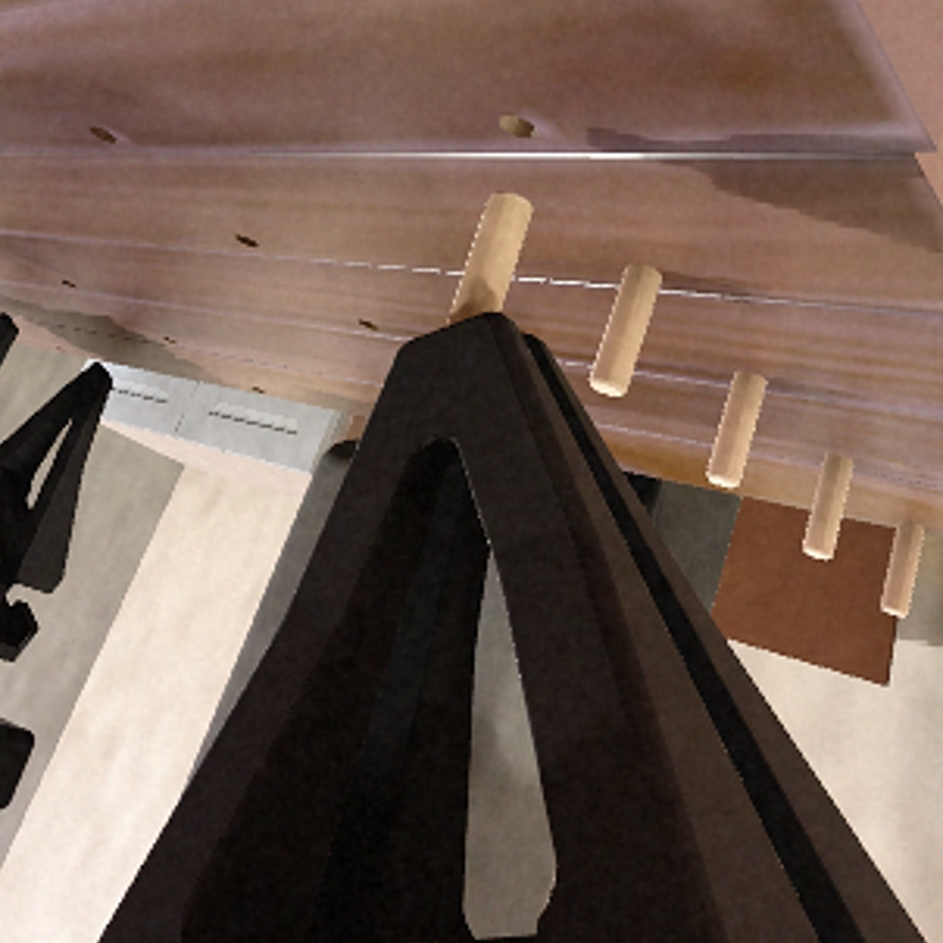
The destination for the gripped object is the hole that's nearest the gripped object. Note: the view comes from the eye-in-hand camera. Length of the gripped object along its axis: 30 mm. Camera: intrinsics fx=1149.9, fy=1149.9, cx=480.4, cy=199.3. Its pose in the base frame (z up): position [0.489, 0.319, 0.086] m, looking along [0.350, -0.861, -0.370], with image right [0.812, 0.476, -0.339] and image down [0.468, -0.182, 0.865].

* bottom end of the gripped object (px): (512,199)
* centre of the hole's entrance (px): (518,127)
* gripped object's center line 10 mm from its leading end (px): (487,274)
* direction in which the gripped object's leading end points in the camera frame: [0.31, -0.90, 0.32]
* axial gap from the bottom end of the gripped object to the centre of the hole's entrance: 10.5 mm
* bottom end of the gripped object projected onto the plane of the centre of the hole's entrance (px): (539,127)
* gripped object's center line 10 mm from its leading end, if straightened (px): (484,272)
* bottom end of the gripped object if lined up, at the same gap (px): (490,198)

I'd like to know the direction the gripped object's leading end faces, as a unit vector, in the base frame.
[-0.06, 0.03, -1.00]

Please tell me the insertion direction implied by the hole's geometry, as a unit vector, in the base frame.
[0.00, 0.00, -1.00]

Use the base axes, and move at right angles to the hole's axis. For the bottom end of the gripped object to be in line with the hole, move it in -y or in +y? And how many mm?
-y, 3.0 mm

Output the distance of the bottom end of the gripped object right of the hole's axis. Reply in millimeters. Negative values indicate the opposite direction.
2.5

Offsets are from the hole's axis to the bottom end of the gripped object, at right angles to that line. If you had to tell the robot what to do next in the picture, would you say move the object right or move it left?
I'd say move it left.

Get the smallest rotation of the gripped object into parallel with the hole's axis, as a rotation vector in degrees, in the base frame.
[-2, -3, 0]

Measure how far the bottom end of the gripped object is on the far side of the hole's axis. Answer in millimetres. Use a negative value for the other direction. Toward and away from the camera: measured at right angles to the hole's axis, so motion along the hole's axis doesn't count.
-2.2
